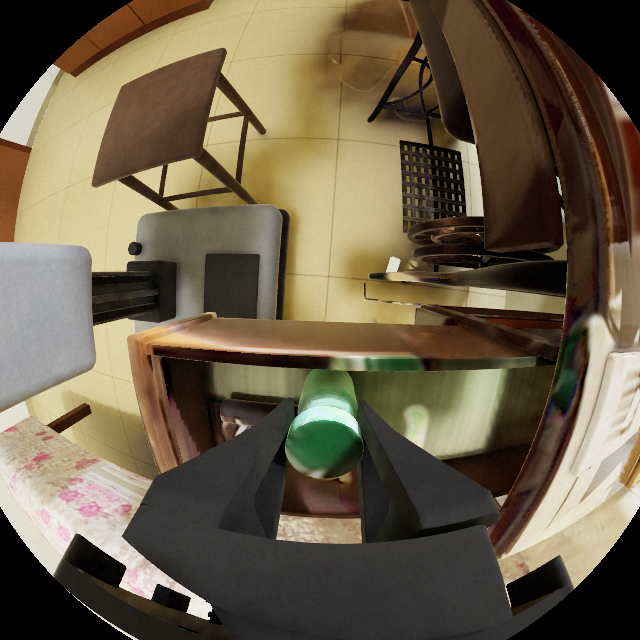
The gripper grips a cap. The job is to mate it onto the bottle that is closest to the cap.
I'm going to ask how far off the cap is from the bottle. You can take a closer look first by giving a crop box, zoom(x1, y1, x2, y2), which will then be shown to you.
zoom(260, 360, 380, 480)
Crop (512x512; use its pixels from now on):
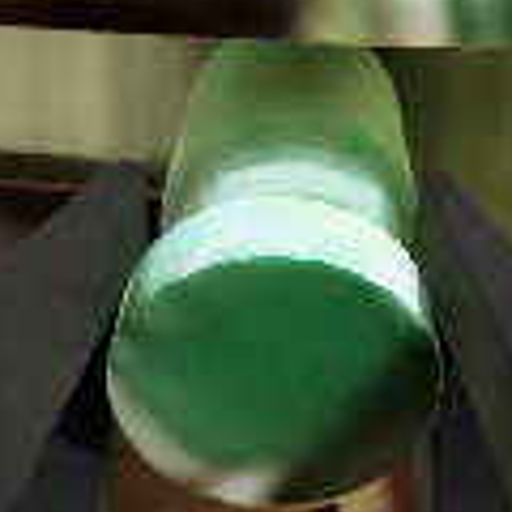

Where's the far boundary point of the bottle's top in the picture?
(283, 383)

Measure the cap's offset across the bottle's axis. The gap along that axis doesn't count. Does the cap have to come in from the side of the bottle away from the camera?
No

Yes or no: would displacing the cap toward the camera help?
No

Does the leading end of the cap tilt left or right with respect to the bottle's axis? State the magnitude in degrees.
left, 0.7°

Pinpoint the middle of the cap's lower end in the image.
(276, 325)

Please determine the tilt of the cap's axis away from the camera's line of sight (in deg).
35.0°

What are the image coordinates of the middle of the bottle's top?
(287, 291)

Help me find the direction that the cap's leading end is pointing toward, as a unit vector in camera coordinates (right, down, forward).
[0.03, -0.15, 0.99]

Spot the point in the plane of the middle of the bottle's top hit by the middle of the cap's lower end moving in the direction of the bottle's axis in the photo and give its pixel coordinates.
(278, 274)

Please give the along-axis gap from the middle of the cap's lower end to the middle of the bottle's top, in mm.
9.4 mm

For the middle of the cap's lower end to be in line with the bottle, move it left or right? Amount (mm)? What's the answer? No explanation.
right, 1.0 mm

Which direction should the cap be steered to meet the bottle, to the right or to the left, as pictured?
It should be steered to the right.

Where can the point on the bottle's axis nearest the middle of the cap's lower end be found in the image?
(285, 343)

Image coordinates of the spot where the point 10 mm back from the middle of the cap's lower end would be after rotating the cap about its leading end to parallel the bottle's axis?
(273, 388)
